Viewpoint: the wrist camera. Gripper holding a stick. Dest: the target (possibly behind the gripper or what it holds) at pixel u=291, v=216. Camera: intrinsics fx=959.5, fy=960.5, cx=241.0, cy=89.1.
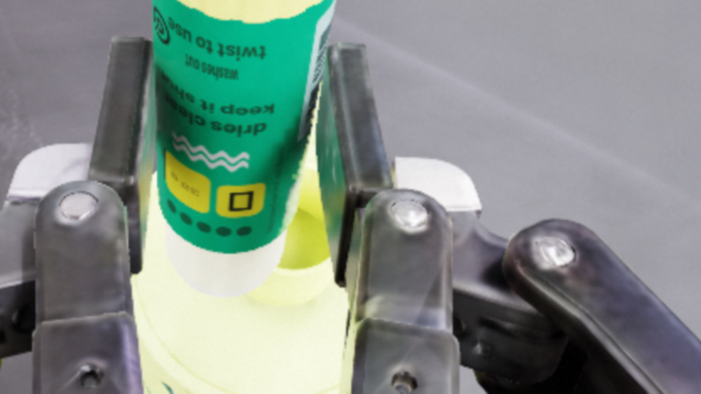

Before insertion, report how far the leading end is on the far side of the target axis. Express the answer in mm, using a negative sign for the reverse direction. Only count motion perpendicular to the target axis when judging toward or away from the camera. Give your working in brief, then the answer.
Leading end at x=223, y=249, target at x=291, y=216
Gap along the axis ≈ 11.2 mm
Pushed straight in, it lands at x=222, y=264
Its miss has a component of 60.7 px toward the camera
Scale that way ≈ 3.89 px/mm
Offset = 60.7 / 3.89 = 15.6 mm
=> -15.6

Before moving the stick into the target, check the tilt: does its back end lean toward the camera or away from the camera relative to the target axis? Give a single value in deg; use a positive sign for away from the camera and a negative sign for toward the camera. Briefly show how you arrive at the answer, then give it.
If it were straight, the stick would be seen about 19° from end-on
It's seen about 29° from end-on
Its back end leans 29 - 19 = 10° away from the camera, so its leading end points toward the camera
=> 10

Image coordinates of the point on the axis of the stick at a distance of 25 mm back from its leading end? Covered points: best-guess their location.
x=228, y=191

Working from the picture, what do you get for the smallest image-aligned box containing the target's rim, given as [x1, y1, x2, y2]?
[235, 165, 347, 269]

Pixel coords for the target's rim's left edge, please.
x=236, y=205

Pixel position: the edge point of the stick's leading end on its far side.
x=233, y=204

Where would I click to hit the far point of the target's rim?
x=300, y=165

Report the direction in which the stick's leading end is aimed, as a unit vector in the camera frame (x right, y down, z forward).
[-0.05, 0.62, 0.78]

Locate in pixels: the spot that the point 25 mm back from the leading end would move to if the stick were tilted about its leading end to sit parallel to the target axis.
x=227, y=210
